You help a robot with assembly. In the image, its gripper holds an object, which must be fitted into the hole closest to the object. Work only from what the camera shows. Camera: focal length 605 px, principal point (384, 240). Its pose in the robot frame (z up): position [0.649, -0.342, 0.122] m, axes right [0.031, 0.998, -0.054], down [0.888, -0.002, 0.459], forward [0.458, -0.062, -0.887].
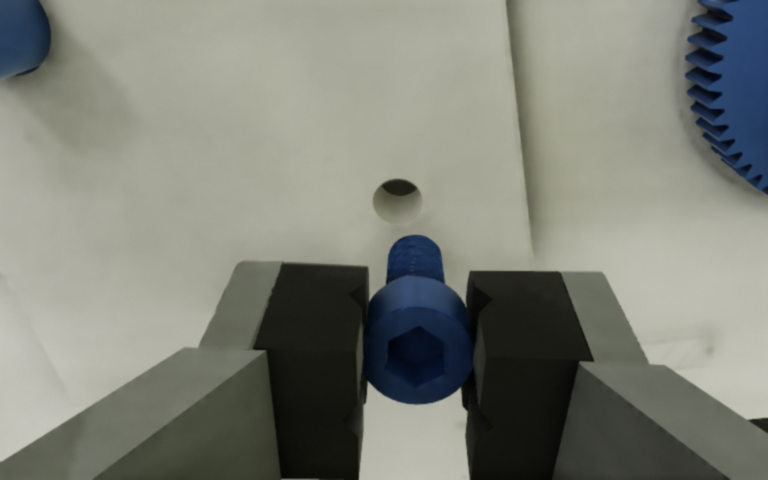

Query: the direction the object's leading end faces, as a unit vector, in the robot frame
[0.11, -0.02, -0.99]
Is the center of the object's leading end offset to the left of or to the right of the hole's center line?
right
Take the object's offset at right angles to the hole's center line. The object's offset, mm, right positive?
3.3 mm
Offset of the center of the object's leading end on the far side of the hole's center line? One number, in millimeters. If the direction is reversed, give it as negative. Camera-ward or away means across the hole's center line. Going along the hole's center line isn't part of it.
-0.3
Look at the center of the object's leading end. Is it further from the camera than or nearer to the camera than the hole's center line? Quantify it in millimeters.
nearer, 0.3 mm
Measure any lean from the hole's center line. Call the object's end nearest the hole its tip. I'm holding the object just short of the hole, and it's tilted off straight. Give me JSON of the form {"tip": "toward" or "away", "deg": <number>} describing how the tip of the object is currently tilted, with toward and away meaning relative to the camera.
{"tip": "away", "deg": 6}
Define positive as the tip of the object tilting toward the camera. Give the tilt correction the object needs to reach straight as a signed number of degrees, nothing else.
6
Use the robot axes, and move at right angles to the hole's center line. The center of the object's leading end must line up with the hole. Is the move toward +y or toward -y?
-y
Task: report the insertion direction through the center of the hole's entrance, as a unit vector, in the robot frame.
[0.00, 0.00, -1.00]
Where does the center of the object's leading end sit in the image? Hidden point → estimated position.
(414, 257)
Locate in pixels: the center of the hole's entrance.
(397, 202)
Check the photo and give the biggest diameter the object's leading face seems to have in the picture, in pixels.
53 px
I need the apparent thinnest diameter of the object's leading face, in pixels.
49 px
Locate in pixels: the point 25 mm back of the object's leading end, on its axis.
(416, 343)
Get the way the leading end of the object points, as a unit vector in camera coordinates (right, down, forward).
[0.04, -0.36, 0.93]
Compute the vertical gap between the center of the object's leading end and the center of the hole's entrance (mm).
21.0 mm
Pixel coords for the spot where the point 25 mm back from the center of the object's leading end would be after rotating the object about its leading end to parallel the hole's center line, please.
(412, 362)
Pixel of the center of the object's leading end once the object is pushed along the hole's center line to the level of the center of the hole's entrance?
(415, 202)
